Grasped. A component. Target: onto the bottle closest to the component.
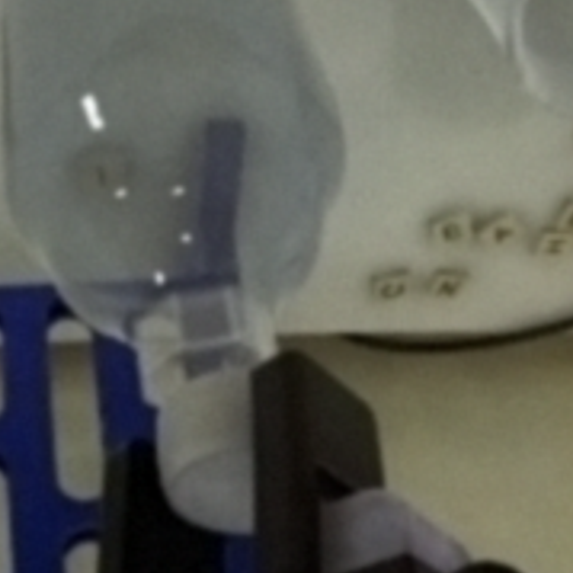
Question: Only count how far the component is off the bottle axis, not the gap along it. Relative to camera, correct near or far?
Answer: Near

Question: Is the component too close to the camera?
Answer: No.

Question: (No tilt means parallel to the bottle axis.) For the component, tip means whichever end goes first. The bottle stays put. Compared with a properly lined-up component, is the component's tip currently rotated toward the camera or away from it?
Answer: The tip is rotated 8° away from the camera.

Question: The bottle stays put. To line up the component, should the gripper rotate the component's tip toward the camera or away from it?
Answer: Rotate the tip 8° toward the camera.

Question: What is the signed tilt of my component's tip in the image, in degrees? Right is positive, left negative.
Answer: 7°

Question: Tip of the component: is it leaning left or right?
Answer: Right.

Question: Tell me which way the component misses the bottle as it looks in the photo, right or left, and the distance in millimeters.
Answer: Right, 4.2 millimeters

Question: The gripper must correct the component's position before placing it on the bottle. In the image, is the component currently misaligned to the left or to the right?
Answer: To the right
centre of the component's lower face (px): (245, 423)
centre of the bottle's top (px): (209, 378)
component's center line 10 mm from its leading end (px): (248, 476)
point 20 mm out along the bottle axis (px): (230, 494)
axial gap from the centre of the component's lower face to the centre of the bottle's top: 5.2 mm
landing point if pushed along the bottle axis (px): (239, 396)
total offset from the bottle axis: 8.2 mm
